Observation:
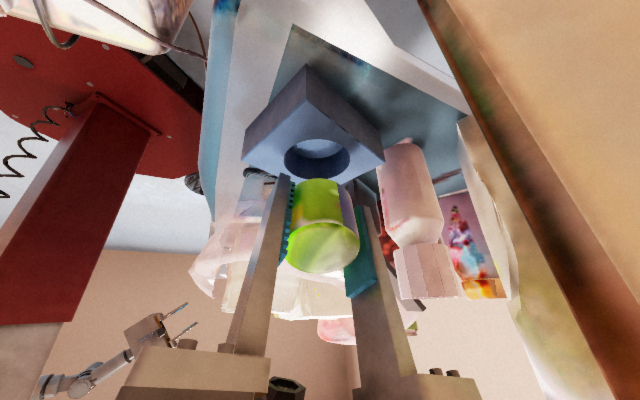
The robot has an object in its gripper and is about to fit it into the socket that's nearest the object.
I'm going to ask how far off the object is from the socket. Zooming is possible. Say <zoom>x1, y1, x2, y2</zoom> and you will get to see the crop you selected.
<zoom>220, 110, 430, 320</zoom>
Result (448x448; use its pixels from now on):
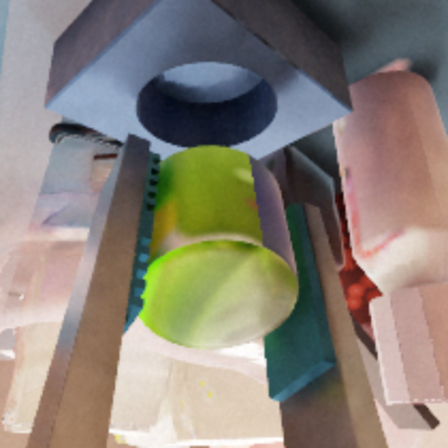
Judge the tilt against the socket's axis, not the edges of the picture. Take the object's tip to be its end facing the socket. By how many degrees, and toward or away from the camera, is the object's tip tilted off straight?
27 degrees, away from the camera.
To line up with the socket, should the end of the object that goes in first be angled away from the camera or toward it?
toward
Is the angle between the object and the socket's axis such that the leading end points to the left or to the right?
Left
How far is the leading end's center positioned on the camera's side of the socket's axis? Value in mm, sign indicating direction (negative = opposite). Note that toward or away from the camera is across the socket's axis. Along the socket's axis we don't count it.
-1.0
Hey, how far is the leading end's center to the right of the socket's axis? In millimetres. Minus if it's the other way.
-0.3
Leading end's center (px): [208, 206]
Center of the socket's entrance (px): [206, 112]
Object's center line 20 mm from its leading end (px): [213, 257]
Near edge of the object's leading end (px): [204, 144]
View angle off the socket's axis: 53°
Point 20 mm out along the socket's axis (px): [208, 168]
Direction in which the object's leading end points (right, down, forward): [-0.06, -0.59, 0.80]
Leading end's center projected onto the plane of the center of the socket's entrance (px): [205, 113]
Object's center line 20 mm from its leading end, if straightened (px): [210, 276]
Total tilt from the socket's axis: 27°
